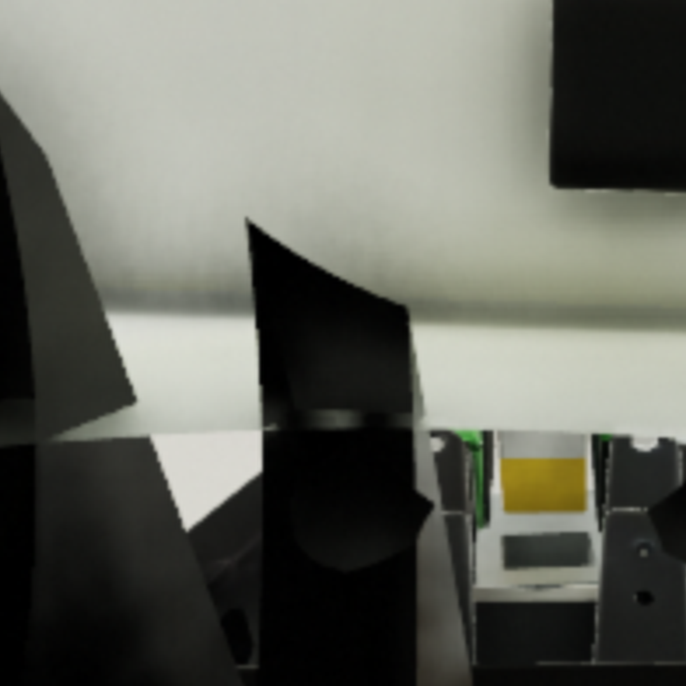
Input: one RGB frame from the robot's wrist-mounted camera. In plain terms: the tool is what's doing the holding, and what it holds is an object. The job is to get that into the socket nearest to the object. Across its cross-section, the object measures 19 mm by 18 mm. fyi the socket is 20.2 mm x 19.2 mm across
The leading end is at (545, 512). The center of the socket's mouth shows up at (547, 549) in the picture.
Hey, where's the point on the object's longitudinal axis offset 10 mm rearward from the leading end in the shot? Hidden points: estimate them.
(544, 469)
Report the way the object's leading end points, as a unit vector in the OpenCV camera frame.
[0.02, 0.99, 0.12]
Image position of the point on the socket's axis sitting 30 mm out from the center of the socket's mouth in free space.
(544, 418)
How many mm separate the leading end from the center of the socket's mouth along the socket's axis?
6.4 mm
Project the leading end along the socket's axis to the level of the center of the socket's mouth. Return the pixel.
(545, 539)
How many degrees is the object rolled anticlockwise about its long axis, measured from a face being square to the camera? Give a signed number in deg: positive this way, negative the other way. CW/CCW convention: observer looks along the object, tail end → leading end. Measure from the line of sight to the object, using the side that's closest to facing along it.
-2
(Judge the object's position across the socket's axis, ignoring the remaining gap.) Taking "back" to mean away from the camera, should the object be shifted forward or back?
forward
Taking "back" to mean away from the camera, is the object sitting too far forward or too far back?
too far back
